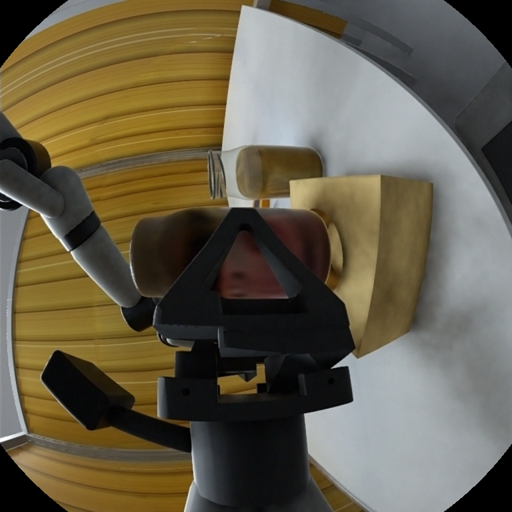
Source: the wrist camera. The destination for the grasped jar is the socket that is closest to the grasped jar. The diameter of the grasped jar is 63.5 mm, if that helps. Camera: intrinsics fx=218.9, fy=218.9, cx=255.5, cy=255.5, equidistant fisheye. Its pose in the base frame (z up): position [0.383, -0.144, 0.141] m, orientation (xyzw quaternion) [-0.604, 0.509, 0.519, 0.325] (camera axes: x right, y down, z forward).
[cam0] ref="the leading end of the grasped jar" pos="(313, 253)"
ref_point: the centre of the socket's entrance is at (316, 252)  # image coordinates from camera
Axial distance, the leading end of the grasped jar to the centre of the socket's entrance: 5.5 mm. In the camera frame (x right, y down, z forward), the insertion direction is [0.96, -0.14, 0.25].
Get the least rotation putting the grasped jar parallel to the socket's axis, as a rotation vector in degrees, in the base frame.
[5, -5, 0]

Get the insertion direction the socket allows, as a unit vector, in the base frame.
[0.00, 0.00, -1.00]

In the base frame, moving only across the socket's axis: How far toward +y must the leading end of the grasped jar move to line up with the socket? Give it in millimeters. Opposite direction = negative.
4.7

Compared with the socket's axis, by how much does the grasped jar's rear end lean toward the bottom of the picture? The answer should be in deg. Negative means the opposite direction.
-7

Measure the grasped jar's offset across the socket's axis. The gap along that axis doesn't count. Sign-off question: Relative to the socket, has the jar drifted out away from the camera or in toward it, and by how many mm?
In toward the camera, 4.8 mm

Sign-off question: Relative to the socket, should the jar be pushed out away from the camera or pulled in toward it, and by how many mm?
Out away from the camera, 4.8 mm

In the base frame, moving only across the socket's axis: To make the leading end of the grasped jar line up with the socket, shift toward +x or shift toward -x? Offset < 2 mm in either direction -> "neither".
neither

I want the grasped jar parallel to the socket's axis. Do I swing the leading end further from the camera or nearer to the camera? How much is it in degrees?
further, 3 degrees

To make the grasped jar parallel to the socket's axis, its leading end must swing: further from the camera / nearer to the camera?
further
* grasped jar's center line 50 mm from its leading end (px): (244, 254)
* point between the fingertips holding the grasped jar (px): (238, 244)
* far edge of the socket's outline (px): (298, 254)
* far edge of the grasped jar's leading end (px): (298, 255)
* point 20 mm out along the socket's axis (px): (292, 255)
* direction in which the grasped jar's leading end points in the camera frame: [0.98, -0.02, 0.19]
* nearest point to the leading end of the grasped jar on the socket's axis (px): (310, 253)
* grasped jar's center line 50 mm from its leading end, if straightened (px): (246, 263)
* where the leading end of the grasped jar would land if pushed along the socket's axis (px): (319, 252)
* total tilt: 7 degrees
